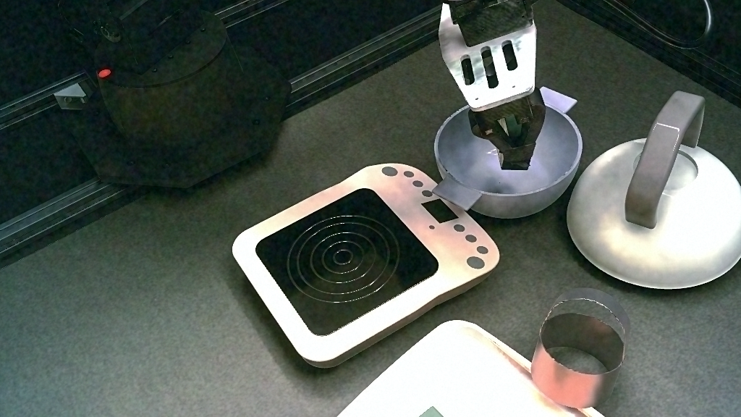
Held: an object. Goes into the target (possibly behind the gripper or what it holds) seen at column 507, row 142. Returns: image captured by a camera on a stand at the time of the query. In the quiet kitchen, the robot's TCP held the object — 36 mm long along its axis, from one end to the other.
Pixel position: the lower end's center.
[510, 155]

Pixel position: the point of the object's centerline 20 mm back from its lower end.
[515, 137]

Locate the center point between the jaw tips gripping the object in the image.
[520, 144]

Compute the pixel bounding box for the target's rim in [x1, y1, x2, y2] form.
[437, 97, 579, 193]

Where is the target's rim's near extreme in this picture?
[506, 193]

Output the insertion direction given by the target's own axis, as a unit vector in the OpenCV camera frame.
[0.12, 0.68, 0.73]

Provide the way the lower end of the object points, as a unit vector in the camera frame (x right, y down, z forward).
[-0.06, 0.69, 0.72]

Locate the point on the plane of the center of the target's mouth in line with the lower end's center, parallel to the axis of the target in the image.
[510, 158]

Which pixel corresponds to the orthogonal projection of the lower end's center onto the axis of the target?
[507, 140]

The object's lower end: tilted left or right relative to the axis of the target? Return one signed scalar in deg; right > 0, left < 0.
-10

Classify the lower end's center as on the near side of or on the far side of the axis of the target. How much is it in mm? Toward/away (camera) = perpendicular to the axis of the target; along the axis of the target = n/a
18.5 mm to the near side

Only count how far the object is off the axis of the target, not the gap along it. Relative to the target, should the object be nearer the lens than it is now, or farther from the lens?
Farther
